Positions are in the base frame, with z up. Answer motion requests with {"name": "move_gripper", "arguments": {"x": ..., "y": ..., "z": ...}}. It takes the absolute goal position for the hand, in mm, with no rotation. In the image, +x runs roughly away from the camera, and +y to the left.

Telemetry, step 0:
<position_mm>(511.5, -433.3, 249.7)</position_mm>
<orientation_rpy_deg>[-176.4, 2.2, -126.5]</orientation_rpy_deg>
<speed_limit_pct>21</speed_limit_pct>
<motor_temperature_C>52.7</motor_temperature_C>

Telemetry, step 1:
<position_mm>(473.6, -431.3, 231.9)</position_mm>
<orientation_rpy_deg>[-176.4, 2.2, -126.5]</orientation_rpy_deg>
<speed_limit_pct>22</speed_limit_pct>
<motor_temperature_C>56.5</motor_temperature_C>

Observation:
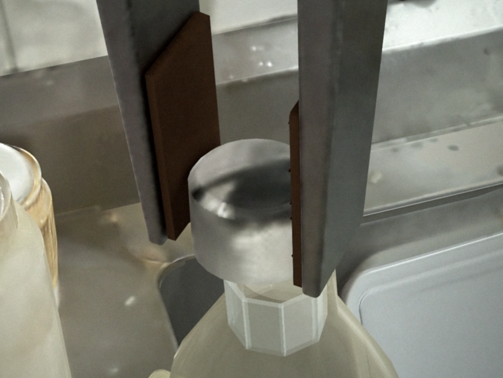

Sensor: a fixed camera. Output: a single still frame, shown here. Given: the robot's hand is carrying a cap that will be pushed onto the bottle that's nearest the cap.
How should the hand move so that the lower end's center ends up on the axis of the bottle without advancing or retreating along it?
{"name": "move_gripper", "arguments": {"x": 473.3, "y": -435.4, "z": 231.9}}
